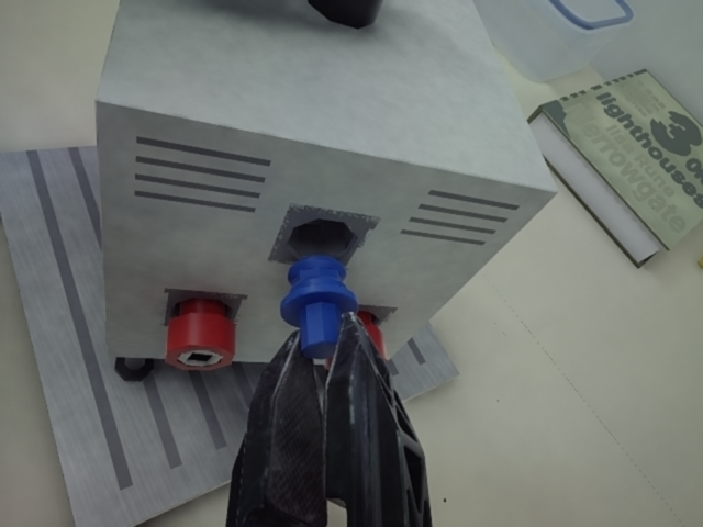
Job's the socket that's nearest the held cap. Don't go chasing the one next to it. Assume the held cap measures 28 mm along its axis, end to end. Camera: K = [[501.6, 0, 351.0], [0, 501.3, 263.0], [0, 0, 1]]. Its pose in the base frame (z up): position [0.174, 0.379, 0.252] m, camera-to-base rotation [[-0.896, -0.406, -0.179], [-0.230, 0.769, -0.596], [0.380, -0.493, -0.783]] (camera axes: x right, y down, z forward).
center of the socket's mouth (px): [320, 240]
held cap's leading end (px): [316, 268]
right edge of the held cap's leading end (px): [343, 266]
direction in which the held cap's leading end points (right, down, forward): [-0.10, -0.82, 0.56]
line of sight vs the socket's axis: 54°
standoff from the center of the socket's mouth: 0.39 cm
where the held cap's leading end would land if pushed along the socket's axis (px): [315, 258]
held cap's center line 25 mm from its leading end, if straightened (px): [323, 342]
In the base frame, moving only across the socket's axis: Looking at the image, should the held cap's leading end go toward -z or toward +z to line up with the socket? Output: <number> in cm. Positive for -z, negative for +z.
-0.90
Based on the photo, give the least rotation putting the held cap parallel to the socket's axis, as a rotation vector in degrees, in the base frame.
[-1, 0, 1]
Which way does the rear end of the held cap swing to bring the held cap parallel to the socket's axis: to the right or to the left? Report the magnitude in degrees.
right, 1°
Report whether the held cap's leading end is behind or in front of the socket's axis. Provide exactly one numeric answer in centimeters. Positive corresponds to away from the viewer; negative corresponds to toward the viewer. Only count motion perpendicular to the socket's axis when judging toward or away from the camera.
0.89
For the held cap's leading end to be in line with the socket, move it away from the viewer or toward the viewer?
toward
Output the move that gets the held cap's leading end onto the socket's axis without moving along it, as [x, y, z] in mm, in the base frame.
[1.5, -0.1, 9.0]
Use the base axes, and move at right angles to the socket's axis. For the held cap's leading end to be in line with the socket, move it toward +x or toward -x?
+x
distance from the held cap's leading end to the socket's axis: 0.91 cm
